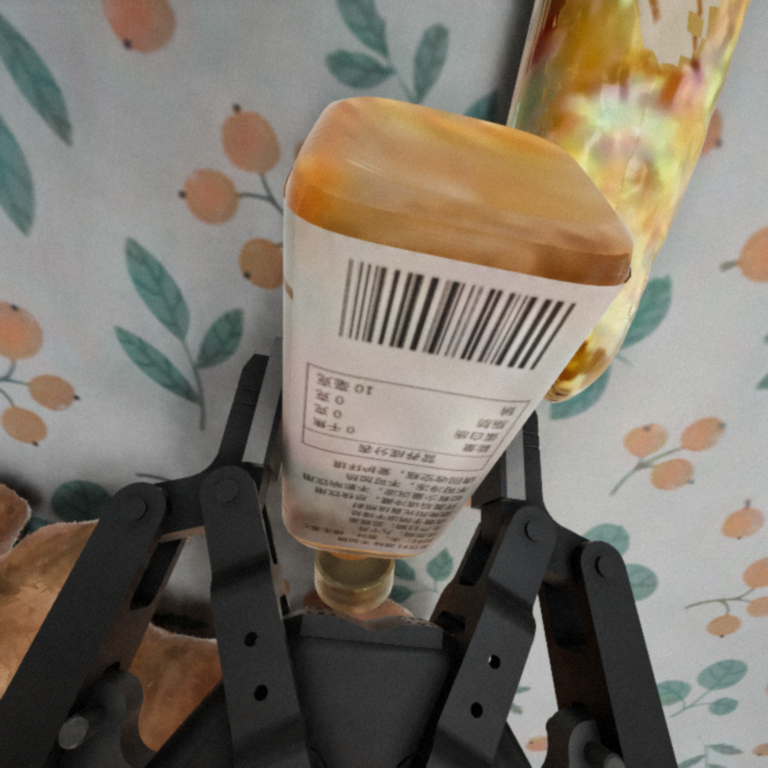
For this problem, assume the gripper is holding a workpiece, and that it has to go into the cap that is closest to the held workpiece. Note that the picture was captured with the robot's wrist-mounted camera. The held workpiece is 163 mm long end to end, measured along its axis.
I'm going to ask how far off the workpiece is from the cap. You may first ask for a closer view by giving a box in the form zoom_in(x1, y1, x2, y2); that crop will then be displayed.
zoom_in(70, 230, 520, 680)
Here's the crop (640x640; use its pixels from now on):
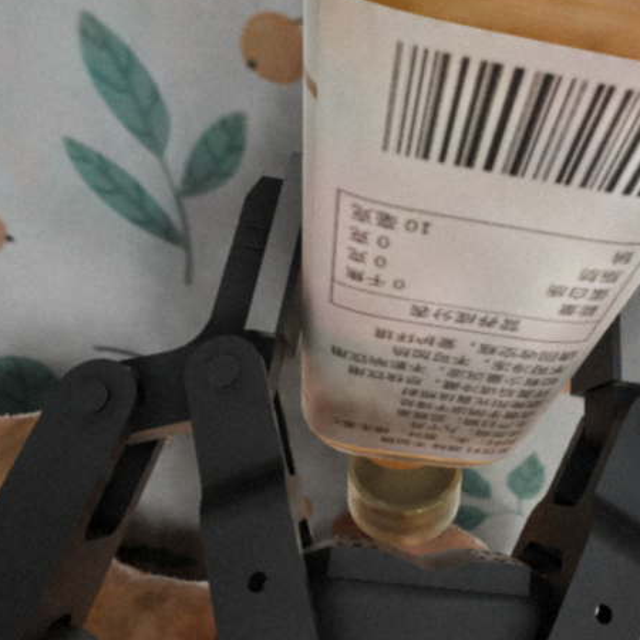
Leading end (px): (401, 415)
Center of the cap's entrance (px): (405, 461)
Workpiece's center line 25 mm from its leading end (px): (412, 380)
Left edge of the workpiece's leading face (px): (348, 411)
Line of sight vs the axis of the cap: 43.6 deg
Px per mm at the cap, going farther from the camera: 2.2
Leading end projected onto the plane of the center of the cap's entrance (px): (399, 464)
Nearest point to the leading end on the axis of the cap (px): (408, 413)
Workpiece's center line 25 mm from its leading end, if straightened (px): (404, 353)

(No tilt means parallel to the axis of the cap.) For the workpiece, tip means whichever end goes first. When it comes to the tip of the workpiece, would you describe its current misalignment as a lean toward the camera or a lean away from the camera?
Away

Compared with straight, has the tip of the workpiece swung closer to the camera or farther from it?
farther

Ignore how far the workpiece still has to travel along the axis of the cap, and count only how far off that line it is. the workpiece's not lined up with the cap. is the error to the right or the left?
to the left

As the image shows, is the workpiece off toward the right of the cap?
No

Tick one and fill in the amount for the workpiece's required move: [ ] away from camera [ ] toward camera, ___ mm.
Away from camera, 1.2 mm
